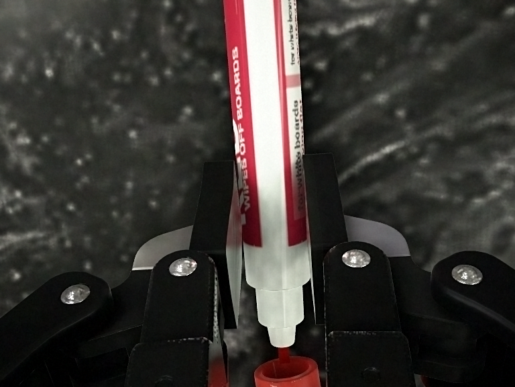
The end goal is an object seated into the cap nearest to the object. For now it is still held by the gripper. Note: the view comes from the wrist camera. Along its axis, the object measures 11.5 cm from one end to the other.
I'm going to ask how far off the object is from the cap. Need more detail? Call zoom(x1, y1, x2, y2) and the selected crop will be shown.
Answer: zoom(220, 227, 380, 387)
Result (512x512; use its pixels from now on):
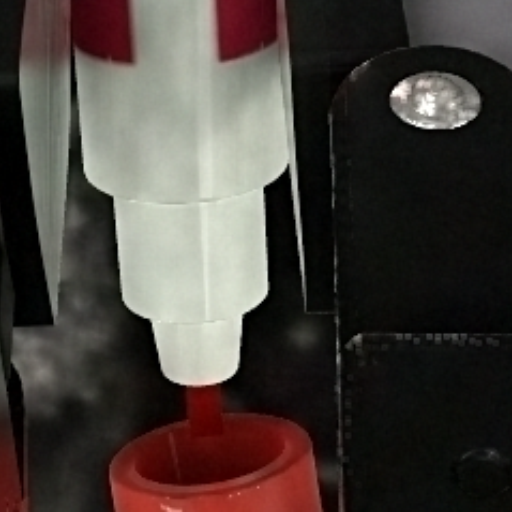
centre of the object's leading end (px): x=205, y=428
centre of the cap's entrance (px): x=209, y=452
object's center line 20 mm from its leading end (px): x=190, y=205
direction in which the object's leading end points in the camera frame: [0.07, 0.97, 0.22]
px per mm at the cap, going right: 12.0
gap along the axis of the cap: 1 mm
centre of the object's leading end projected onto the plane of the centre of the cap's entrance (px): x=207, y=445
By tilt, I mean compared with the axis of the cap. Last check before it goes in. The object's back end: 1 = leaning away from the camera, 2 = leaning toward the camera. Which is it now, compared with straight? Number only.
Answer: 2
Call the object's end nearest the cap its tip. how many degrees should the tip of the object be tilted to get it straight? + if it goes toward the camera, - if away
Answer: +7°
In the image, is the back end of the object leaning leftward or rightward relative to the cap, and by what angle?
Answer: Rightward, 5°
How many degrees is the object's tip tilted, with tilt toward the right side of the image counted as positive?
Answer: -5°
